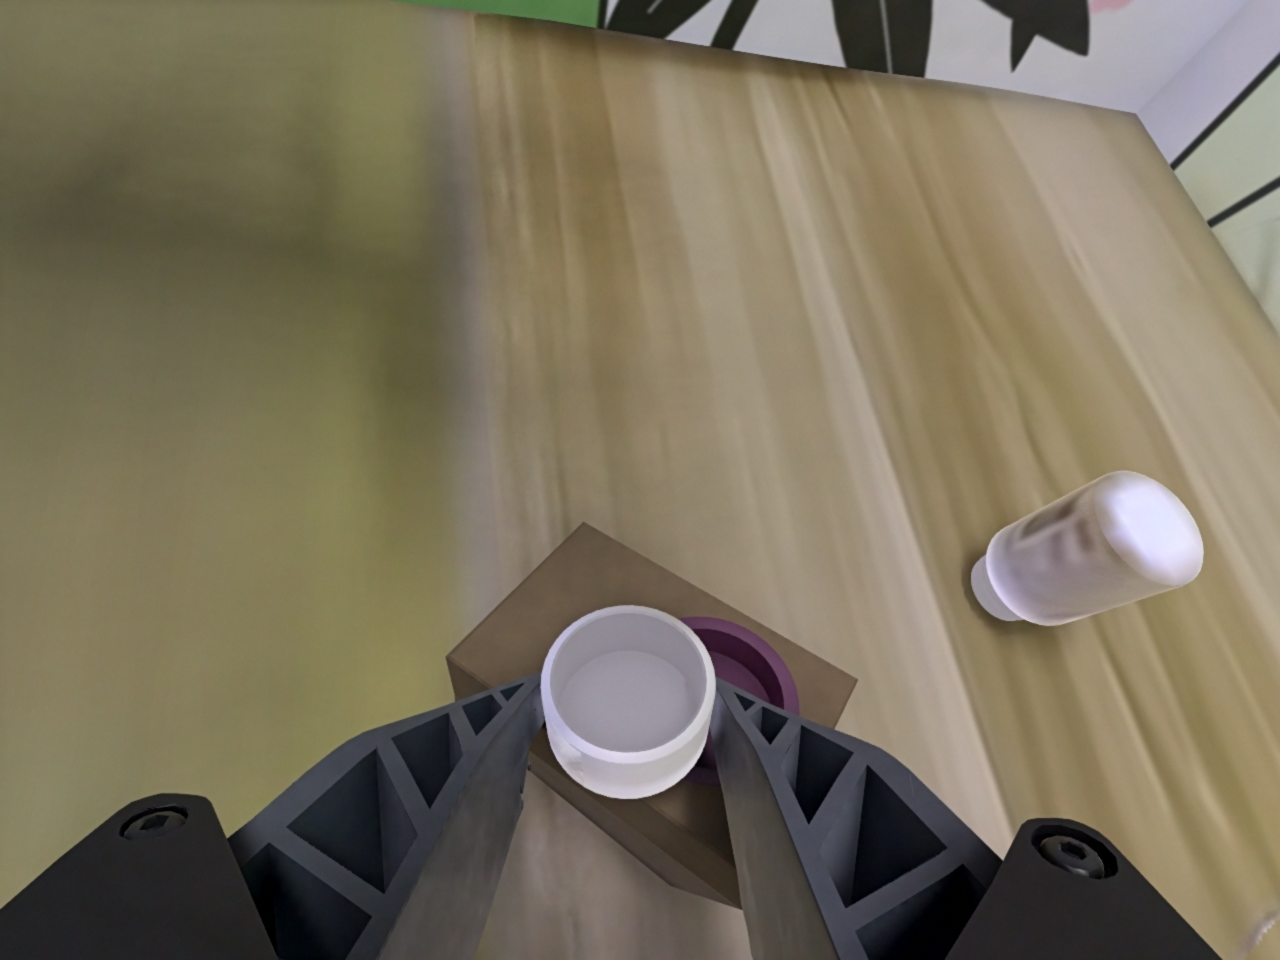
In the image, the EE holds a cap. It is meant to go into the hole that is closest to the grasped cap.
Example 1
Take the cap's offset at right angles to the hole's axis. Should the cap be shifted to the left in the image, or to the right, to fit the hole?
It should be shifted to the right.

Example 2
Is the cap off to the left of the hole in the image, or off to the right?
It's off to the left.

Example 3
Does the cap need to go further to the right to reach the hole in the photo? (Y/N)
Y

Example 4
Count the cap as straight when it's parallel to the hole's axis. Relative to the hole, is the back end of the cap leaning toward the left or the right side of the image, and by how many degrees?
Toward the left side, 3 degrees

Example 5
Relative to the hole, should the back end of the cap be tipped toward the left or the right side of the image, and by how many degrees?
Toward the right side, 3 degrees

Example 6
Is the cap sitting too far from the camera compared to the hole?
No

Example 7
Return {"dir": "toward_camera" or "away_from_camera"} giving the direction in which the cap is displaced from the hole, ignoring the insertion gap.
{"dir": "toward_camera"}

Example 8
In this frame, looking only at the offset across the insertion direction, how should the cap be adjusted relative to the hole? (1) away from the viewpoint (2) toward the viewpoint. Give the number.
1
